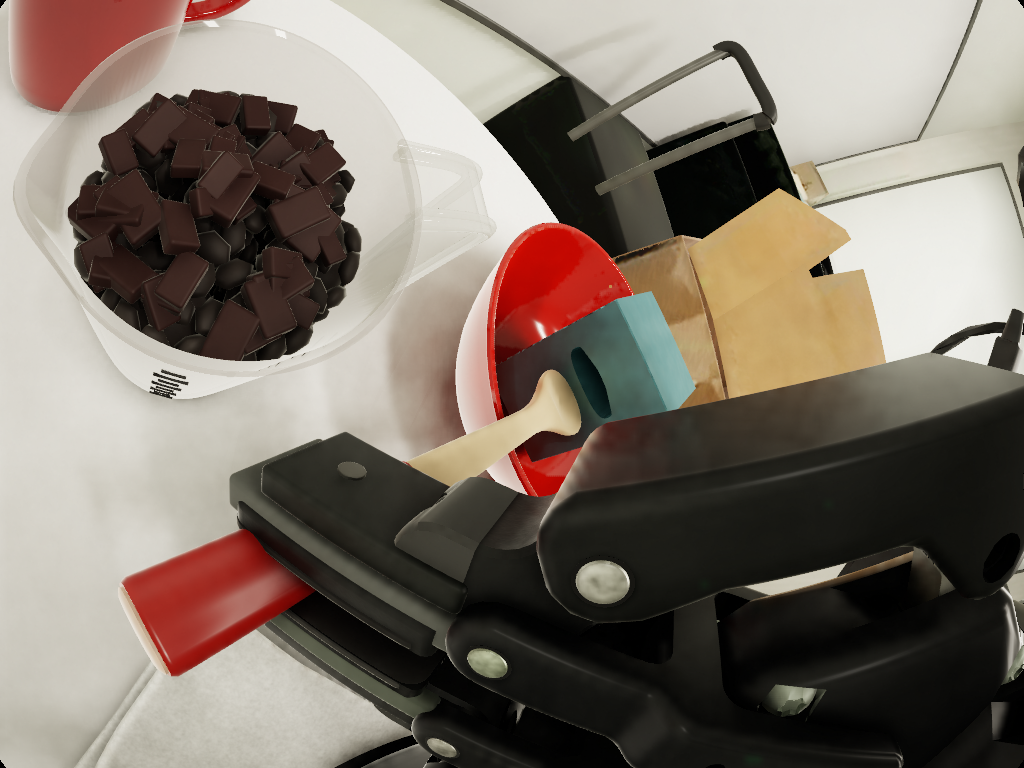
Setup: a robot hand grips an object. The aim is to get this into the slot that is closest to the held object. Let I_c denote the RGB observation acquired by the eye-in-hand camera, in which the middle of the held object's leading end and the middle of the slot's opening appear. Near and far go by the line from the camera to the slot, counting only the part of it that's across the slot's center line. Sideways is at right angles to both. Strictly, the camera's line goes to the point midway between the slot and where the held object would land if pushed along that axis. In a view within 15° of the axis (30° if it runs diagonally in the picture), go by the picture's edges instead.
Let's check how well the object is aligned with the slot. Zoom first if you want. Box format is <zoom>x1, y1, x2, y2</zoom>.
<zoom>360, 300, 640, 580</zoom>
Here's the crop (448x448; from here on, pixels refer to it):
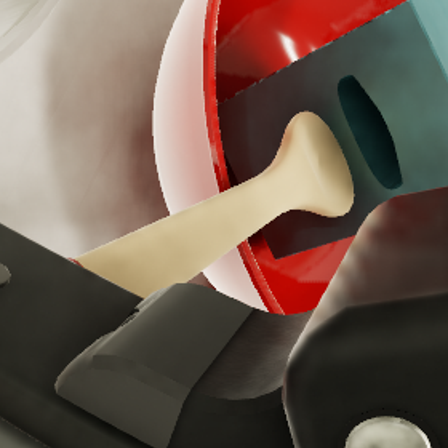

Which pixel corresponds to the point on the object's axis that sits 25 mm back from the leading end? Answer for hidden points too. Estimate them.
[309, 170]

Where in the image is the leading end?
[338, 153]

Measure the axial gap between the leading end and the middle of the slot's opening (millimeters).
0.4

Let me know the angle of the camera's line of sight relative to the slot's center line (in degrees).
31

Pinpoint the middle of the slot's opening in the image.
[370, 132]

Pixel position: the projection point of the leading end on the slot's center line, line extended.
[370, 133]

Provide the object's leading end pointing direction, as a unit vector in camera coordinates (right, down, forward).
[0.42, -0.15, 0.90]

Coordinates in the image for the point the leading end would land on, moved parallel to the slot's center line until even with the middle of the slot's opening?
[339, 153]

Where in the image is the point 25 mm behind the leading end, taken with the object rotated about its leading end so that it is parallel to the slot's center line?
[291, 180]

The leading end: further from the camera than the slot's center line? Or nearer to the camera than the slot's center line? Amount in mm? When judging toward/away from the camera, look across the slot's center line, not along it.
12.7 mm further

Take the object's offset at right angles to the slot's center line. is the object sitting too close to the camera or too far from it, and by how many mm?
too far from the camera, 12.7 mm

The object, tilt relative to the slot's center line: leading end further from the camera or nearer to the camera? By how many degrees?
14 degrees further

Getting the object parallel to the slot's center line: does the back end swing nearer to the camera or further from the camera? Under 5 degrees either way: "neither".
Further
